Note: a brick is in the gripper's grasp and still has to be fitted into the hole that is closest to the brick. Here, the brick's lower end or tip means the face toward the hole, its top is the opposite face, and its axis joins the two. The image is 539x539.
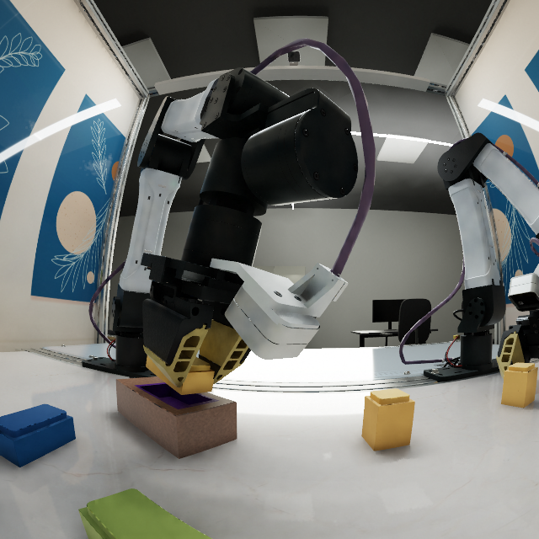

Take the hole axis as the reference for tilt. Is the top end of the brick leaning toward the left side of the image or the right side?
Right side
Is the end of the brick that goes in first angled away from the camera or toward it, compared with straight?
away
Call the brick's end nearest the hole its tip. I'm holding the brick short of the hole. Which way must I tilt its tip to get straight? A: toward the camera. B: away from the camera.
A
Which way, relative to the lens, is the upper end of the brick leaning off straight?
Toward the lens
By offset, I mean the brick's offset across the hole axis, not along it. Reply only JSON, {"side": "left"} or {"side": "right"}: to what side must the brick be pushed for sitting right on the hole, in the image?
{"side": "left"}
